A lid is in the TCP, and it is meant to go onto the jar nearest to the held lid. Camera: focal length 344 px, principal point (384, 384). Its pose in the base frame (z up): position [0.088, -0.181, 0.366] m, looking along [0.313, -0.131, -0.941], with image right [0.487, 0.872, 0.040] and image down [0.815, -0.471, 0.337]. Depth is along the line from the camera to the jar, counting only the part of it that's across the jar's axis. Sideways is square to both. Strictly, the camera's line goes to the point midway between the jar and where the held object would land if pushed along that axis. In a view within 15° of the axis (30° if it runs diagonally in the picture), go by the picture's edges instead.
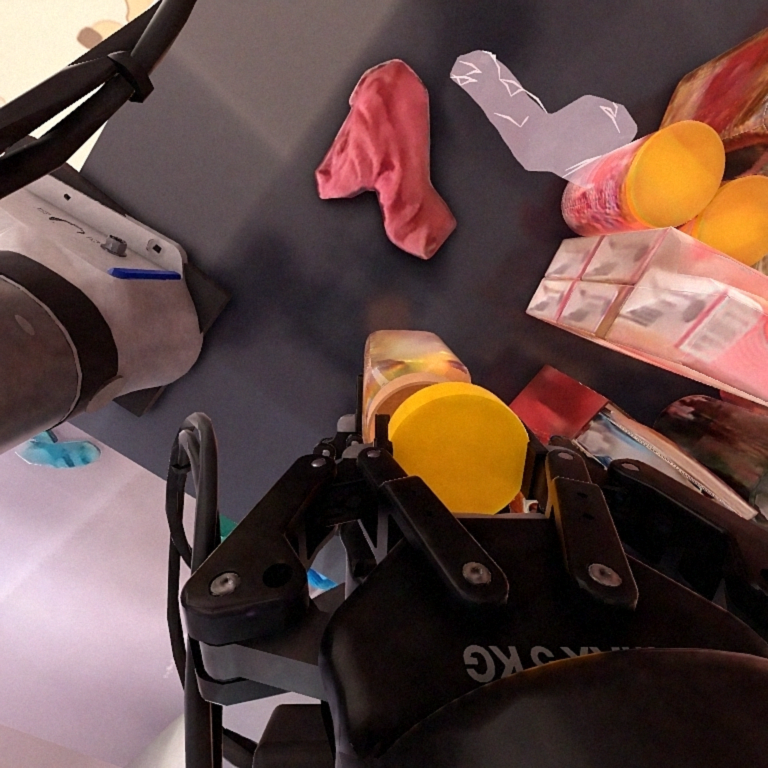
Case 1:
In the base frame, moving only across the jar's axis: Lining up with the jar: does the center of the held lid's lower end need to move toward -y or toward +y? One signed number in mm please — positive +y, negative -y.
-9.6

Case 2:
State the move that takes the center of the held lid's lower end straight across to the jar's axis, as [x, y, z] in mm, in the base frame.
[-3.1, -9.6, 0.0]

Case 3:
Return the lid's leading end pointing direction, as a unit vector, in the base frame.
[0.07, -0.01, -1.00]

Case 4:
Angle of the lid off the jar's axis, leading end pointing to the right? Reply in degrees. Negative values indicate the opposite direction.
0

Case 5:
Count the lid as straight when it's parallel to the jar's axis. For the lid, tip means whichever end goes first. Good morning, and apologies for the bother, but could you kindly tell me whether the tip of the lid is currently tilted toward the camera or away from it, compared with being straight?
Away

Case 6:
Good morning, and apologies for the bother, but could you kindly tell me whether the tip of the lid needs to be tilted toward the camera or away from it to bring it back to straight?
Toward
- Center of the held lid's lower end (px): (450, 446)
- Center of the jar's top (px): (422, 433)
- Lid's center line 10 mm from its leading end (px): (455, 456)
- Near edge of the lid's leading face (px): (428, 386)
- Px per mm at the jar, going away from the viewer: 1.8
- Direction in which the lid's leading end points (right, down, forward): [-0.01, -0.28, 0.96]

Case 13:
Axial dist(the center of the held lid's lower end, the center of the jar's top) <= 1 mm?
No
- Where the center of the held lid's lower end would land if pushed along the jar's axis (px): (443, 429)
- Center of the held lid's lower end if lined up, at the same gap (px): (427, 450)
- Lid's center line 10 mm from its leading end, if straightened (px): (455, 458)
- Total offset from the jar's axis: 10.1 mm
